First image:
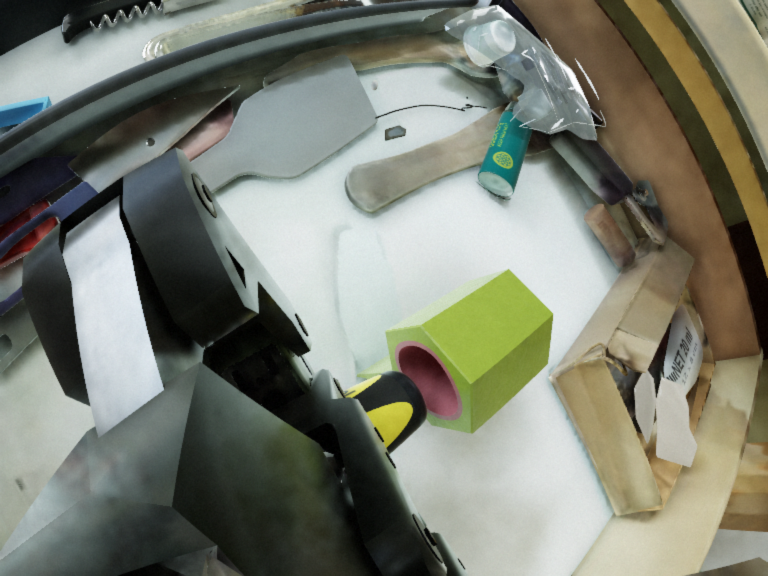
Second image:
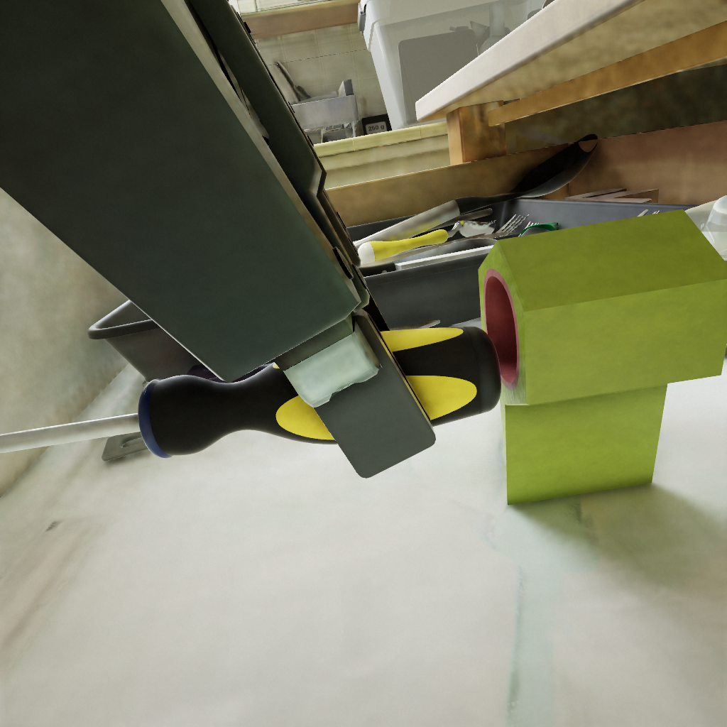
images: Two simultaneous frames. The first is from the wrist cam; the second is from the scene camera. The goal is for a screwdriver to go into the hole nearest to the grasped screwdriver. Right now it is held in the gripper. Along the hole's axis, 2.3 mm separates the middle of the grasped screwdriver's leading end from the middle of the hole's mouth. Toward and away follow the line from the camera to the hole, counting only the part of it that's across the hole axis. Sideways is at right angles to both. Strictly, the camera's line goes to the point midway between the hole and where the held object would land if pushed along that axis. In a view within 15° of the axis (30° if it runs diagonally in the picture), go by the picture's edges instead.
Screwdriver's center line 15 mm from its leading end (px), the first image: [379, 413]

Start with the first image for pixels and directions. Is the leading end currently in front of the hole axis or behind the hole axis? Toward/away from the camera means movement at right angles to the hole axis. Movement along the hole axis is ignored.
Behind

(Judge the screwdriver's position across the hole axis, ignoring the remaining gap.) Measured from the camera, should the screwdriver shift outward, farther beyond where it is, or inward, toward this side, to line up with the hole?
Inward
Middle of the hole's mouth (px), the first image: [426, 381]
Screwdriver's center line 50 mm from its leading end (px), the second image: [316, 394]
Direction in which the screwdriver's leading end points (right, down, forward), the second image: [0.99, -0.16, -0.05]
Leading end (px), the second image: [496, 365]
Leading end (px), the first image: [412, 391]
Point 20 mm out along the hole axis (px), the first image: [381, 413]
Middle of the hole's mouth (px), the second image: [499, 329]
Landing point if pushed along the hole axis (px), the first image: [416, 388]
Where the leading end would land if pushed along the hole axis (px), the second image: [504, 364]
